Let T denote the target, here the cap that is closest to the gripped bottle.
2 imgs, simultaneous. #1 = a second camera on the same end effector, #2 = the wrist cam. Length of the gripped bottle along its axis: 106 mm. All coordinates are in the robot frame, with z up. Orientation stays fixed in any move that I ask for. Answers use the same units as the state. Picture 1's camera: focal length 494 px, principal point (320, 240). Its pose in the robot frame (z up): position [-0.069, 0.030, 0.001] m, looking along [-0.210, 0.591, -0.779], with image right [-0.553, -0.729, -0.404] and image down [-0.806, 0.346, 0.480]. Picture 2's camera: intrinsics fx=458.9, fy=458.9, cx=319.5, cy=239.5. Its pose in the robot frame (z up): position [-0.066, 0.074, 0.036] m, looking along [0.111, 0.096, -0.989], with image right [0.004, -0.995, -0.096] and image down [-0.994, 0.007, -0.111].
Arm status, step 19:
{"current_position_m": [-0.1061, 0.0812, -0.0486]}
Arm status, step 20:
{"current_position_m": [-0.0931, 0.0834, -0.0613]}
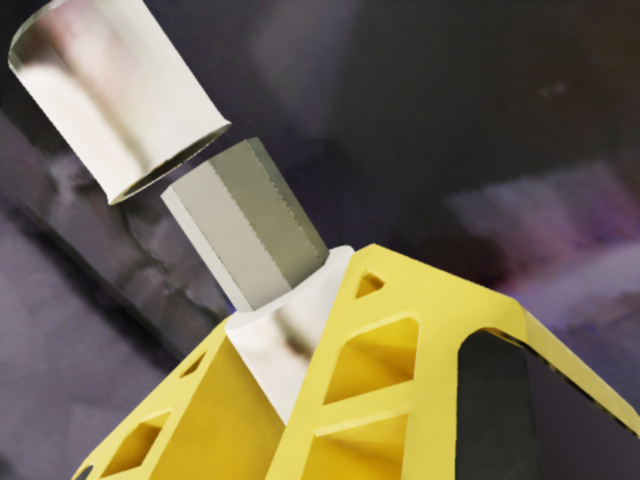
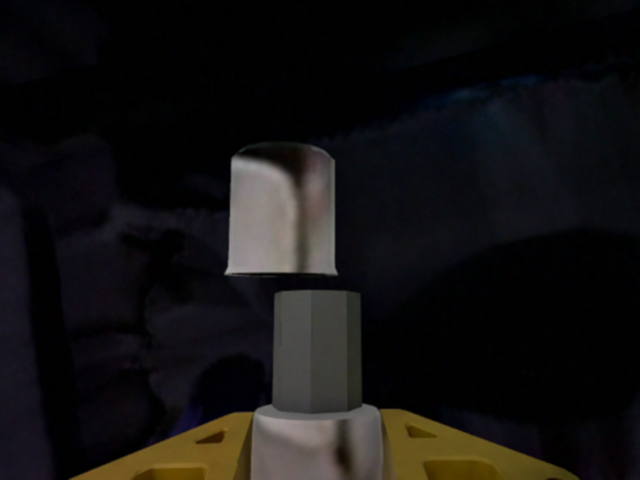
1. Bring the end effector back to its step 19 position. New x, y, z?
[-0.1061, 0.0812, -0.0486]
